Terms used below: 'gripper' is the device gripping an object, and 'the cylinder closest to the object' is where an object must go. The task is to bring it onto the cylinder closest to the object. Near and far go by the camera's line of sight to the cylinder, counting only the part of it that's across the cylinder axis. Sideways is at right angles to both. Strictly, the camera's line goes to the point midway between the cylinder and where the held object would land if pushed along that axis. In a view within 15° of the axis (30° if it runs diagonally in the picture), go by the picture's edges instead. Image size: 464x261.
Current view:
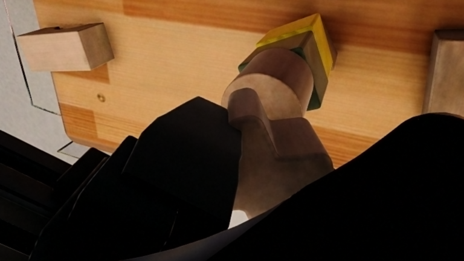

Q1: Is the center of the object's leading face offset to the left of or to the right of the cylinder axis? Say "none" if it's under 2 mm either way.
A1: Right
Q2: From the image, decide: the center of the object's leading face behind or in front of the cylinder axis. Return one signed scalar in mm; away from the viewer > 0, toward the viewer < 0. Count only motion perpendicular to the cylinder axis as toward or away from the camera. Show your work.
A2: Leading end at [255, 142], cylinder at [259, 114]
Gap along the axis ≈ 19.4 mm
Pushed straight on, it lands at [271, 112]
Its miss has a component of 7.8 px toward the viewer
Scale that way ≈ 2.62 px/mm
Offset = 7.8 / 2.62 = 3.0 mm
Answer: -3.0
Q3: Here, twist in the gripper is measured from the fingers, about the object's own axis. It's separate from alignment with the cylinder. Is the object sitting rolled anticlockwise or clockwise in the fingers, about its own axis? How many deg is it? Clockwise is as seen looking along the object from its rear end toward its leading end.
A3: Anticlockwise, 1°
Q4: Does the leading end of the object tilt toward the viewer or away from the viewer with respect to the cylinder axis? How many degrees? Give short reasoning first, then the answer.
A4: Leading end at [255, 142]
20 mm back along its center line: [259, 176]
If it were straight, that would be at [231, 185]
The difference has a component of 18.2 px toward the viewer
At about 3.26 px/mm, that's 18.2 / 3.26 = 5.6 mm
Its rear end leans asin(5.6 / 20) = 16° that way, so its leading end points away from the viewer
Answer: Away, 16°
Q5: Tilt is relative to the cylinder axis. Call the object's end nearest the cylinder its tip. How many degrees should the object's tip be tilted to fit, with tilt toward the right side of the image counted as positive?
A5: 13°
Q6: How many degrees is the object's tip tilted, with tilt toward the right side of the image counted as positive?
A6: -13°
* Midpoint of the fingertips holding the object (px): [246, 174]
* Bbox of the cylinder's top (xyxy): [220, 73, 302, 150]
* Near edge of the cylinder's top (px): [279, 79]
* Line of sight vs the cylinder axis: 31°
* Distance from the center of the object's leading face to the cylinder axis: 4.3 mm
